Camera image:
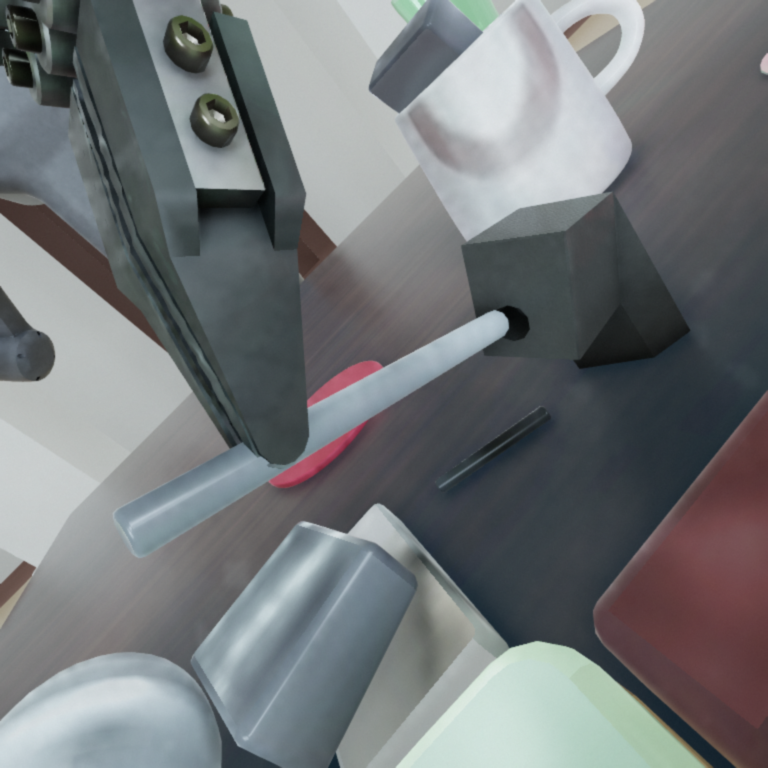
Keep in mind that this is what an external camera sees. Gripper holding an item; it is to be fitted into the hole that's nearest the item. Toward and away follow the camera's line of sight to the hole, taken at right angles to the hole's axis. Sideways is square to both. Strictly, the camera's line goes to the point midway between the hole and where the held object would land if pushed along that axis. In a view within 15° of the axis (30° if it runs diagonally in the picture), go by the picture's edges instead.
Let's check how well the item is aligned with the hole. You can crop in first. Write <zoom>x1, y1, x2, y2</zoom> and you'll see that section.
<zoom>380, 300, 530, 450</zoom>
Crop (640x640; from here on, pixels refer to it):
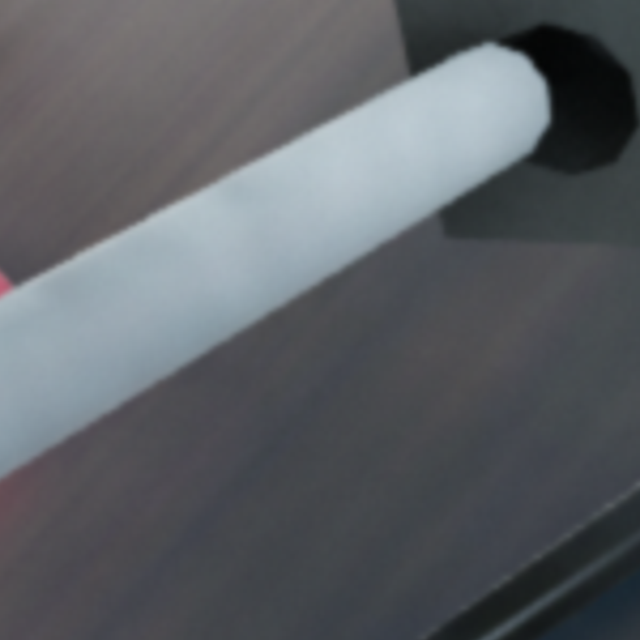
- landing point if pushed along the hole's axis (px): (518, 82)
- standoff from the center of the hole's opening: 2.0 mm
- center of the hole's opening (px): (558, 100)
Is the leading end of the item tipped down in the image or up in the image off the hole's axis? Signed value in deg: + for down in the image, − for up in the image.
+7.9
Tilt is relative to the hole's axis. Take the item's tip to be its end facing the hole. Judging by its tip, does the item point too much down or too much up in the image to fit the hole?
down
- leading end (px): (502, 98)
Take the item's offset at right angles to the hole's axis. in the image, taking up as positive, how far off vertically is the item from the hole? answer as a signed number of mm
+2.2 mm
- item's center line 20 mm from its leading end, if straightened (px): (316, 273)
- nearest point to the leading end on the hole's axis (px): (542, 116)
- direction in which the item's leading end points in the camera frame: [0.67, -0.38, 0.64]
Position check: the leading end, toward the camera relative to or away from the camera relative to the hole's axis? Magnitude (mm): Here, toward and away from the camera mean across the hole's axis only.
1.0 mm away
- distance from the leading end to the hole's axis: 2.4 mm
